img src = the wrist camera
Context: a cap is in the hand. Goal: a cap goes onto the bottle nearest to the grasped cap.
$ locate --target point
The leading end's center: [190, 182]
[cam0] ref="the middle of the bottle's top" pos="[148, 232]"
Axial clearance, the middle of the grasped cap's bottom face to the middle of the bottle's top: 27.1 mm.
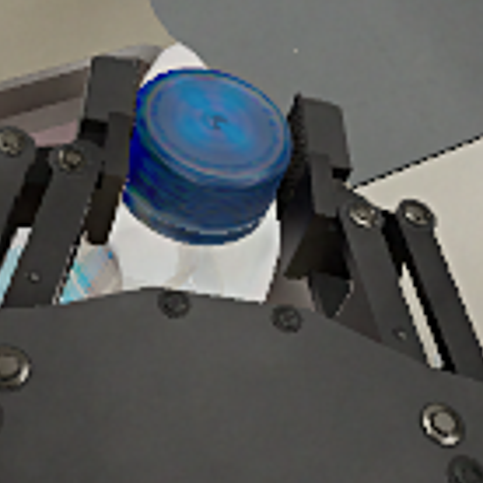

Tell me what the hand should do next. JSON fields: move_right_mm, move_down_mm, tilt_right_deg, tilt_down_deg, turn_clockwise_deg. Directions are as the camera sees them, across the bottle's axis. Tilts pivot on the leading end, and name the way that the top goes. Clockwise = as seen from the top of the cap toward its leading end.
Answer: {"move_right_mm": -0.6, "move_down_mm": 0.0, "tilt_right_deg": 3, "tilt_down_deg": 17, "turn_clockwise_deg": 0}
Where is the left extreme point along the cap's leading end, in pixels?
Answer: [110, 173]
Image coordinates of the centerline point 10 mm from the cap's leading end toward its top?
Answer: [204, 147]
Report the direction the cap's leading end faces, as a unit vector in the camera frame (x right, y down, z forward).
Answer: [-0.28, 0.69, 0.67]
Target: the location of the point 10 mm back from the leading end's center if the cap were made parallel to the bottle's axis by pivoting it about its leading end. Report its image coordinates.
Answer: [208, 161]
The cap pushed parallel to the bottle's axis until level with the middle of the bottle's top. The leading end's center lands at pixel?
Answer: [150, 233]
